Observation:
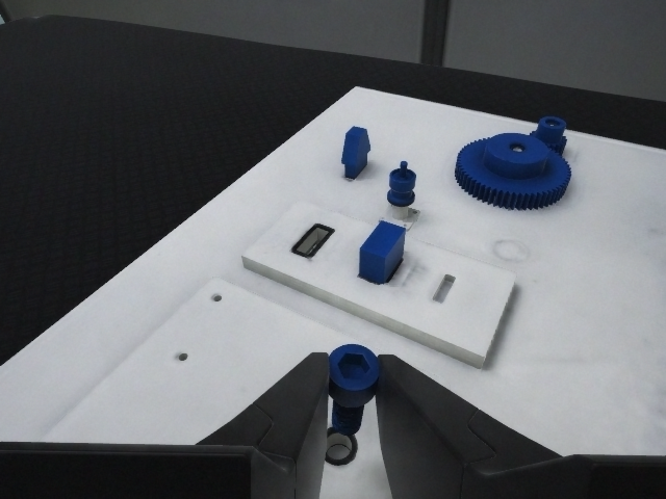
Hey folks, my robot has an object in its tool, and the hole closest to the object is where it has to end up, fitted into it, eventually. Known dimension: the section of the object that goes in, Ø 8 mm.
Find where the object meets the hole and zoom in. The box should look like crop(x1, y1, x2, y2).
crop(250, 299, 450, 499)
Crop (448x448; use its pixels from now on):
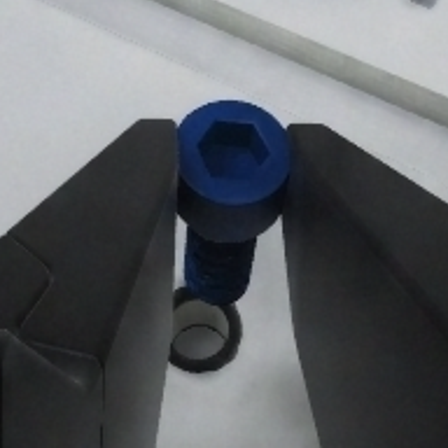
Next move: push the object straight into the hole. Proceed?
No. Swing the object's top 4° to the left, pivoting on its lower end. Move the object 2.7 mm to the left and 4.9 mm further from the camera. Then guide it straight in.
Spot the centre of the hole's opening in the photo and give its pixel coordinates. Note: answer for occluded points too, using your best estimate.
[198, 327]
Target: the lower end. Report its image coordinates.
[216, 275]
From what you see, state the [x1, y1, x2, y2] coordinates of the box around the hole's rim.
[167, 297, 228, 359]
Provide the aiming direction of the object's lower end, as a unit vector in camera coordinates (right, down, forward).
[-0.04, 0.73, 0.68]
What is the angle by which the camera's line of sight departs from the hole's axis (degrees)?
24
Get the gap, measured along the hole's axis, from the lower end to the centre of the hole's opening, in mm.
25.5
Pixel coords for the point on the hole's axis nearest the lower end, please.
[193, 238]
